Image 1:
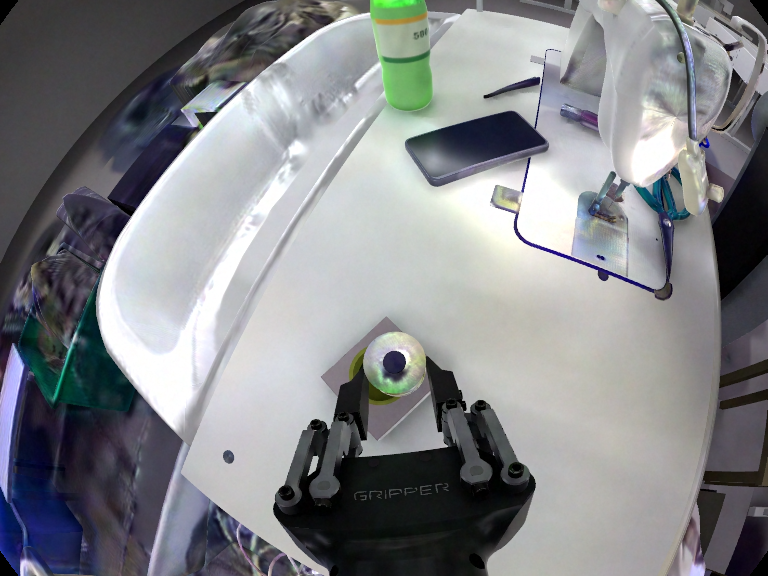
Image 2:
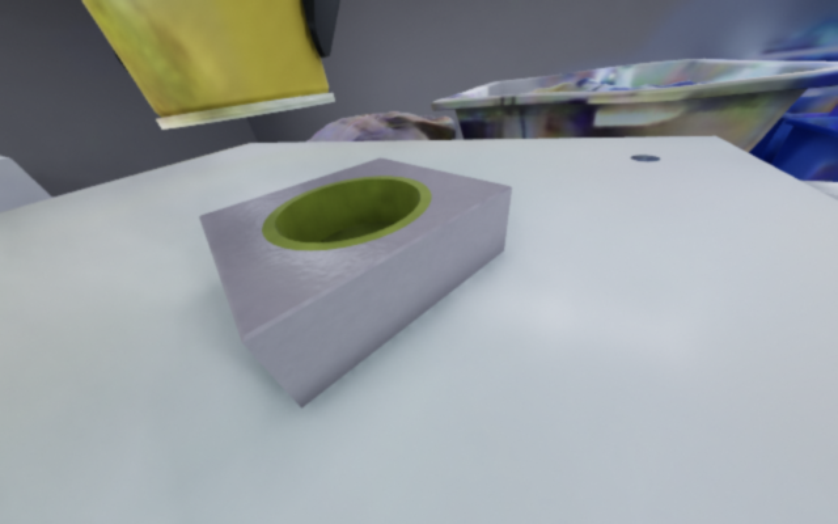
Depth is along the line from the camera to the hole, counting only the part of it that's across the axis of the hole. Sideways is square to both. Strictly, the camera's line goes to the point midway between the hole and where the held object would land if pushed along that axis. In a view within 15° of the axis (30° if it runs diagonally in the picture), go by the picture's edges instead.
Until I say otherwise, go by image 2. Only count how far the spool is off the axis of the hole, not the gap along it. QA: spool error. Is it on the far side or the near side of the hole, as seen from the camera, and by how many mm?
Far side, 8.2 mm
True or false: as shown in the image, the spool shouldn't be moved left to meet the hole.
True
